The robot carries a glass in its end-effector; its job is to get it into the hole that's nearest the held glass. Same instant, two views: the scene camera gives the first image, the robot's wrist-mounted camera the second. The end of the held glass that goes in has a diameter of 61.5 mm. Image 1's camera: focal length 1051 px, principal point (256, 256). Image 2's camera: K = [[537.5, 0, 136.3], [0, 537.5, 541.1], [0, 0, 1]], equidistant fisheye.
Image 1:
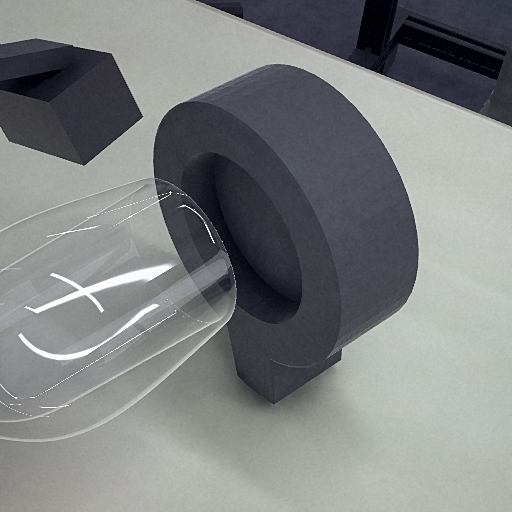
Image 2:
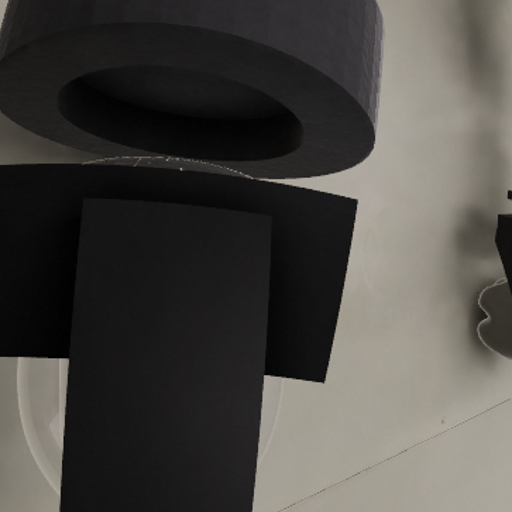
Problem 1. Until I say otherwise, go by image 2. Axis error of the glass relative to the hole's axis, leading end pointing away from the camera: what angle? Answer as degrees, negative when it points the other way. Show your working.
If it were straight, the glass would be seen about 75° from end-on
It's seen about 74° from end-on
Its back end leans 75 - 74 = 1° towards the camera, so its leading end points away from the camera
=> 1
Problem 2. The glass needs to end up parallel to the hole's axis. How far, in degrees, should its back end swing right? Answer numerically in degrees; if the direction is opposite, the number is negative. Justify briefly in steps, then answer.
Leading end at (165, 190)
10 mm back along its center line: (162, 225)
If it were straight, that would be at (159, 225)
The difference has a component of 3.1 px right
At about 3.93 px/mm, that's 3.1 / 3.93 = 0.8 mm
Its back end leans asin(0.8 / 10) = 5° that way, so its leading end points left
=> -5
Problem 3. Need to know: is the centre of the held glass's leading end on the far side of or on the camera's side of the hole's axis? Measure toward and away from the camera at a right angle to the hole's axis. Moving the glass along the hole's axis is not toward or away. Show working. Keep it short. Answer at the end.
Image 2: leading end at (165, 190), hole at (179, 120)
Image 1: leading end at (180, 253), hole at (238, 239)
Let g be the gap along the axis, d the offset away from image 2's camera, and s the offset to the right in image 2
s ≈ -0.8 mm
In image 2 it looks 19.4 mm out along the axis: 0.93 g + 0.38 d = 19.4
In image 1 it looks -5.5 mm across the axis (down is positive): 0.86 d + 0.52 s = -5.5
Solving: g = 23.3 mm, d = -5.9 mm
=> camera's side
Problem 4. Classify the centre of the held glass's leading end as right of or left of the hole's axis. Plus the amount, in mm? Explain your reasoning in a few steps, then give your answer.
Leading end at (165, 190), hole at (179, 120)
Gap along the axis ≈ 23.4 mm
Pushed straight in, it lands at (178, 112)
Its miss has a component of 2.9 px left
Scale that way ≈ 3.79 px/mm
Offset = 2.9 / 3.79 = 0.8 mm
=> left, 0.8 mm
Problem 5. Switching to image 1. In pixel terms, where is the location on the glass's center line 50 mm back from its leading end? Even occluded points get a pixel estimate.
(60, 322)
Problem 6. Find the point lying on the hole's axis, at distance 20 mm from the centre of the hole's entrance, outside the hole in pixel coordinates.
(193, 264)
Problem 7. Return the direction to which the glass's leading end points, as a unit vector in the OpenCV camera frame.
[0.72, -0.44, 0.54]
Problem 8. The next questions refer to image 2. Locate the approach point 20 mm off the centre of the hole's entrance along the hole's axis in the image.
(169, 184)
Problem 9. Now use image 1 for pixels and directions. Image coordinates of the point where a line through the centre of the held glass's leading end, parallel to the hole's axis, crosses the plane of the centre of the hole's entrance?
(233, 224)
